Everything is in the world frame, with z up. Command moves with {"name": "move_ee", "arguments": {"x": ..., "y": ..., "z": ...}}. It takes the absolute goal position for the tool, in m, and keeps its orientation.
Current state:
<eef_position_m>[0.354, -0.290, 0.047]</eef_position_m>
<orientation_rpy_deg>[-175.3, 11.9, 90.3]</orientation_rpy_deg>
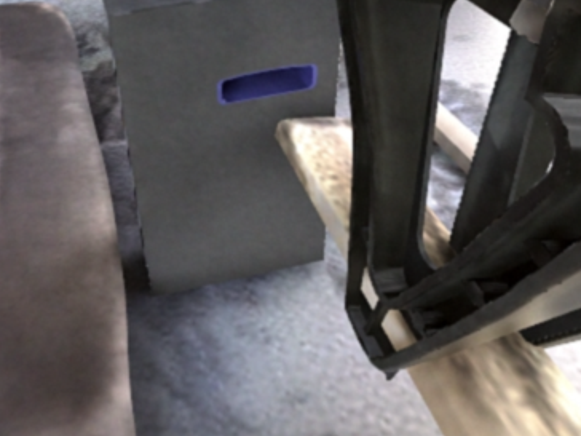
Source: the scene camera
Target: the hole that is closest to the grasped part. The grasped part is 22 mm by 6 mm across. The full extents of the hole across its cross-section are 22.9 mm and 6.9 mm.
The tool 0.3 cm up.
{"name": "move_ee", "arguments": {"x": 0.354, "y": -0.290, "z": 0.050}}
